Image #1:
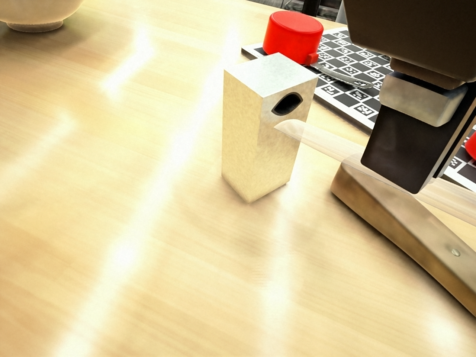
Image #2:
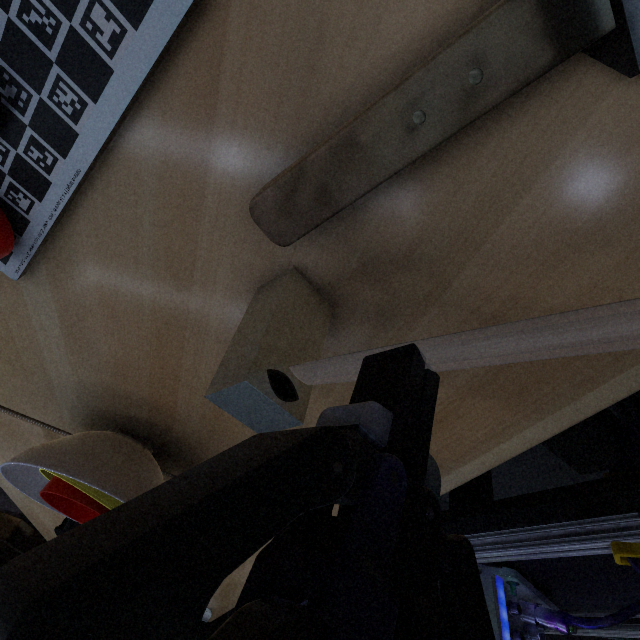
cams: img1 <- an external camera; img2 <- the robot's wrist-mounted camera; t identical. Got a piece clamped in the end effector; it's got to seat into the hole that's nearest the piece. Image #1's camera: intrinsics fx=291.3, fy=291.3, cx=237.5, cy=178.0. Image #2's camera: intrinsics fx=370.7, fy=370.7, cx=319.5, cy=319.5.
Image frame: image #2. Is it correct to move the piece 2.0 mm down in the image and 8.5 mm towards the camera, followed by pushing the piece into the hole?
No. Swing the piece's tail end 7 deg up in the image and 10 deg away from the camera, pivoting on its leading end. Then make that move, and slide it straight in.
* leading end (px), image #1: (283, 123)
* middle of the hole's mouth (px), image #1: (288, 104)
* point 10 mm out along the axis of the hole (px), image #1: (302, 114)
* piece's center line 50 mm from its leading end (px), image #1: (378, 165)
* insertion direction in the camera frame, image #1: [-0.59, -0.61, 0.52]
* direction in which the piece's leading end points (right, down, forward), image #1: [-0.62, -0.44, 0.65]
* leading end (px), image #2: (298, 376)
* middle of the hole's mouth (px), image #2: (282, 386)
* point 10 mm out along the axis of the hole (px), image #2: (298, 380)
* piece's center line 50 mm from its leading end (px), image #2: (384, 363)
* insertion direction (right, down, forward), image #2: [-0.75, 0.34, 0.57]
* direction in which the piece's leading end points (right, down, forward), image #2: [-0.67, 0.20, 0.72]
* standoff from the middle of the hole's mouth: 3.2 mm
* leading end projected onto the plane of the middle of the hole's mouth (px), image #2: (293, 377)
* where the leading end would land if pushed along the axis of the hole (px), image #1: (278, 119)
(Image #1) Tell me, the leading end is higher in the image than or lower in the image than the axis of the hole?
lower
